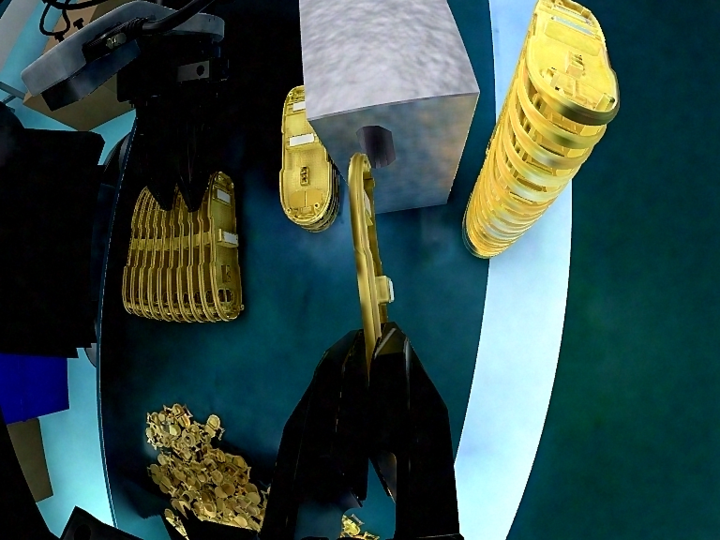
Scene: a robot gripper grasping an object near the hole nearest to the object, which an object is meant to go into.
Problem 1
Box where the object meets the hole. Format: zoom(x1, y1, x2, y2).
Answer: zoom(220, 60, 520, 360)
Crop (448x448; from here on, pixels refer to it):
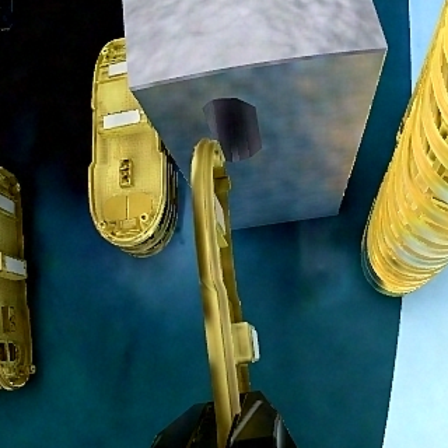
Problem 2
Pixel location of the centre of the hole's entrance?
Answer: (235, 132)
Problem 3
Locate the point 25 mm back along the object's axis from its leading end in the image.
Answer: (222, 249)
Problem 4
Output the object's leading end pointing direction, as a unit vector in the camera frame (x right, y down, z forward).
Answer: [-0.11, -0.99, 0.09]
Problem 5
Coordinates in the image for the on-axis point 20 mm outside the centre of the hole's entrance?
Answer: (247, 211)
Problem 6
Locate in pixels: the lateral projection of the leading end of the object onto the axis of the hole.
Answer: (238, 146)
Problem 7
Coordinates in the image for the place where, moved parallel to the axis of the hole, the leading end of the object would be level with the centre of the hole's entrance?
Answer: (207, 133)
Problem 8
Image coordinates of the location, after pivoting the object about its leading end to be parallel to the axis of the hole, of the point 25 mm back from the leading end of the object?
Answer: (223, 249)
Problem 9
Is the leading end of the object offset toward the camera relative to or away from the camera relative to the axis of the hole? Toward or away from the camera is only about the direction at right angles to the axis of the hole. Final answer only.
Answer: toward
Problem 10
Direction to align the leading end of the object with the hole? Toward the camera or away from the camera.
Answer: away
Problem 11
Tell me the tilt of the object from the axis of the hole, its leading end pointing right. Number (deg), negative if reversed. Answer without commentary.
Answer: 0
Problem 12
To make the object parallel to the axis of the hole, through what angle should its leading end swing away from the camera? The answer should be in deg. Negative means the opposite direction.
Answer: 1
